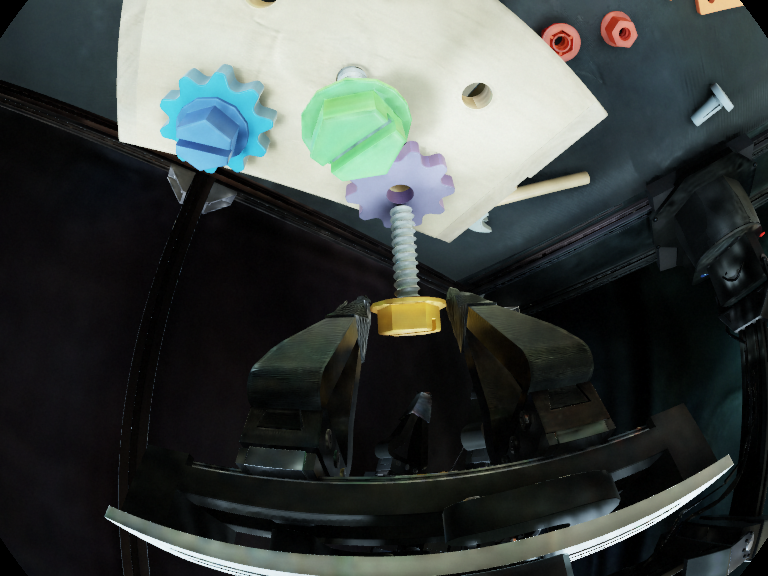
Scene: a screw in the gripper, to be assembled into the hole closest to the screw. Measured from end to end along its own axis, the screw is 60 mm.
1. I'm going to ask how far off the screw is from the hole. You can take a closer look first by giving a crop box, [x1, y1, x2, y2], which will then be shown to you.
[340, 170, 480, 310]
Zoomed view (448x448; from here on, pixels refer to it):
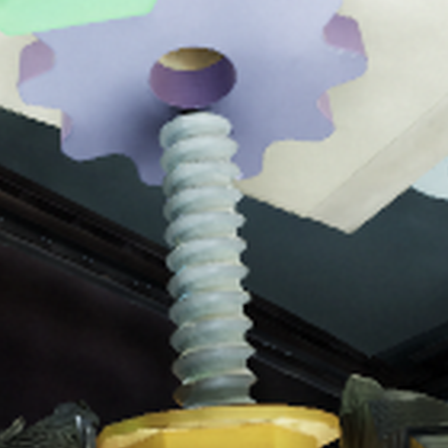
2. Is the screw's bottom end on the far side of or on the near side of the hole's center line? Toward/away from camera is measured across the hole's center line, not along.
far side
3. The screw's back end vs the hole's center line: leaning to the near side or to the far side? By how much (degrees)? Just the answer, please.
14.3° to the far side
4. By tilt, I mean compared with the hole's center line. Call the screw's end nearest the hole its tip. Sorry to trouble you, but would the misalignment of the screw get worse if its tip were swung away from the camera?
No
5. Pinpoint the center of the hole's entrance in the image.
(192, 78)
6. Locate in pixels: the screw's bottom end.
(194, 127)
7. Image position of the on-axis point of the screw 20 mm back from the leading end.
(203, 248)
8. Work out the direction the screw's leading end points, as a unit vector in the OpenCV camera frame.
[-0.04, -0.97, 0.24]
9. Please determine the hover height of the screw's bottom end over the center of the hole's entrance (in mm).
6
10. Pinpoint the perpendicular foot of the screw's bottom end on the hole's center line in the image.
(195, 107)
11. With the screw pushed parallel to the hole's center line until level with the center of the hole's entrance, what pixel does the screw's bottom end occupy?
(192, 98)
